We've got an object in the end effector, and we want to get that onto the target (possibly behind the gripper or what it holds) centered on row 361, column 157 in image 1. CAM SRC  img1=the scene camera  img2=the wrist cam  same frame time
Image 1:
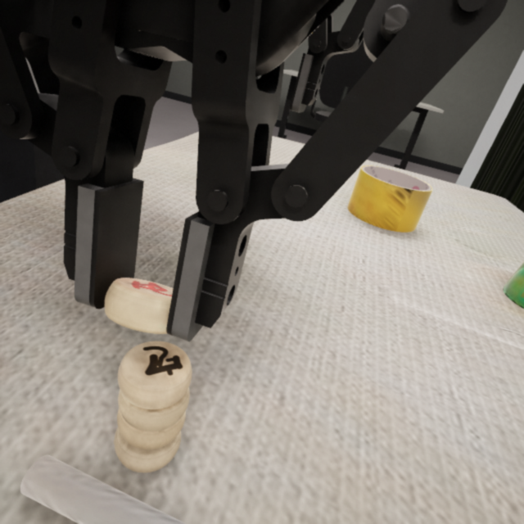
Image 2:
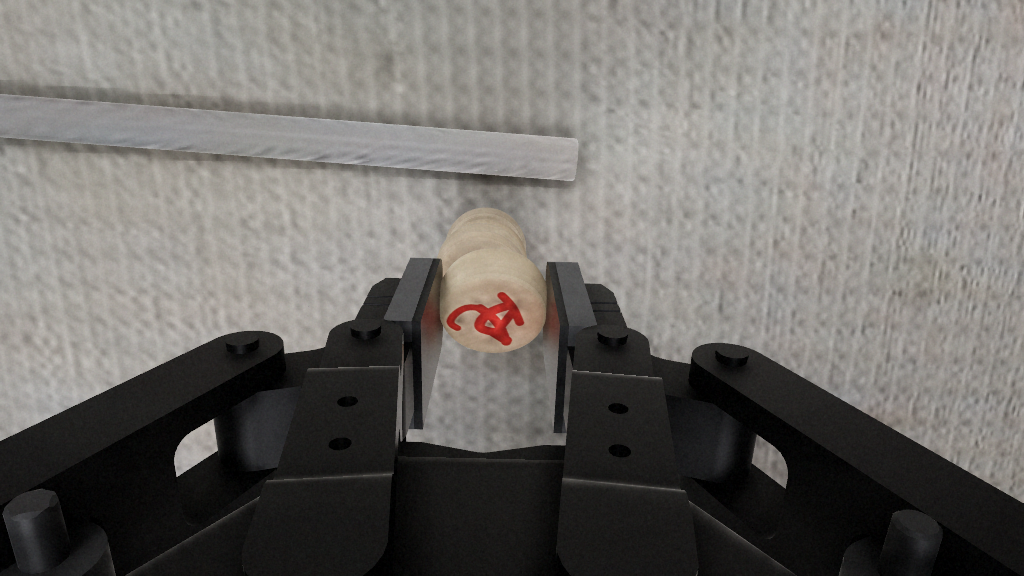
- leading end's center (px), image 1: x=142, y=321
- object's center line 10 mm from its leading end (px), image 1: x=151, y=291
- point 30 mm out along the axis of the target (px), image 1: x=165, y=290
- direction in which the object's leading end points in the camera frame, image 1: [-0.29, 0.96, 0.06]
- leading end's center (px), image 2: x=494, y=285
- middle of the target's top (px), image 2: x=479, y=282
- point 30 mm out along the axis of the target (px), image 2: x=472, y=319
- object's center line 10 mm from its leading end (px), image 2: x=492, y=314
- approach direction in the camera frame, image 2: [0.01, -0.27, 0.96]
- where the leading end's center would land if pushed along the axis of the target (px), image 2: x=496, y=265
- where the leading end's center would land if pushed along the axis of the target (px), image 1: x=138, y=366

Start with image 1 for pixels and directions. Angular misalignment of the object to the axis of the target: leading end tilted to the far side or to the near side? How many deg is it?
near side, 23°

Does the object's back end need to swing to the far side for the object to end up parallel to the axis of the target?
no

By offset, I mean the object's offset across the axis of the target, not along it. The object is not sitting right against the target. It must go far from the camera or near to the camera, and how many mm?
Far from the camera, by 2.5 mm.

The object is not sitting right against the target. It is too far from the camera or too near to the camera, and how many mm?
Too near to the camera, by 2.5 mm.

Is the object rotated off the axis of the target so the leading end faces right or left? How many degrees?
left, 10°

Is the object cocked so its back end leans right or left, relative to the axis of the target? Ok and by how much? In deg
right, 10°

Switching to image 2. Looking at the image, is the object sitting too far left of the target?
No

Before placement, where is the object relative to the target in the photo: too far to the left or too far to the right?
It's too far to the right.
